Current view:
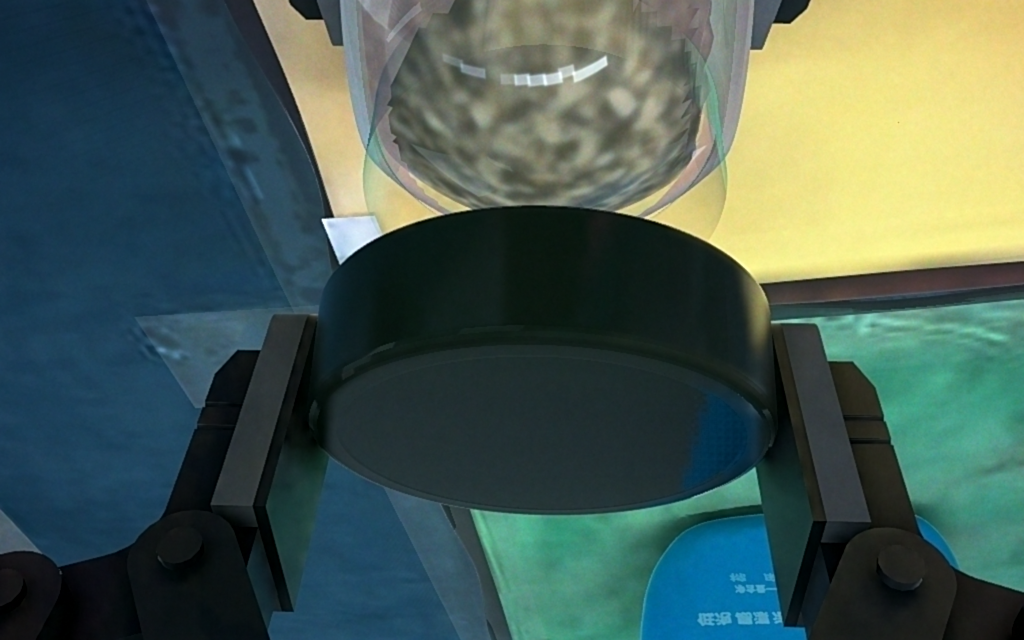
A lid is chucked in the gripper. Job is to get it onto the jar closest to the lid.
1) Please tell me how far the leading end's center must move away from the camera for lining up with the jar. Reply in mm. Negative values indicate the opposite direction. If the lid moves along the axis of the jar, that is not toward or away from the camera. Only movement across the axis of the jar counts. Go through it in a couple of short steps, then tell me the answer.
Leading end at [543, 328], jar at [544, 153]
Gap along the axis ≈ 39.6 mm
Pushed straight on, it lands at [545, 151]
Its miss has a component of 1.7 px toward the camera
Scale that way ≈ 4.52 px/mm
Offset = 1.7 / 4.52 = 0.4 mm
So: 0.4

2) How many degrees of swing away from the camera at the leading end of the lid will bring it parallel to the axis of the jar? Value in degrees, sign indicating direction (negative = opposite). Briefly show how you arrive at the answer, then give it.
If it were straight, the lid would be seen about 50° from end-on
It's seen about 62° from end-on
Its tail end leans 62 - 50 = 12° away from the camera, so its leading end points toward the camera
So: 12

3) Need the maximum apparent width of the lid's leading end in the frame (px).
450 px

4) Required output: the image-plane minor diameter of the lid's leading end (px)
213 px

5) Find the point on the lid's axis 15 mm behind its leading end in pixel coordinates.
[540, 423]

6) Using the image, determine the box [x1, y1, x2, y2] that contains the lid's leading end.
[319, 201, 768, 416]

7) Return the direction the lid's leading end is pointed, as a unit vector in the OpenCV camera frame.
[0.04, -0.88, 0.48]

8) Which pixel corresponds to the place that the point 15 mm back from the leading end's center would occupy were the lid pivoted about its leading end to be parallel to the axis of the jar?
[541, 412]

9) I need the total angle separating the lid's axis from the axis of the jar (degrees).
12°
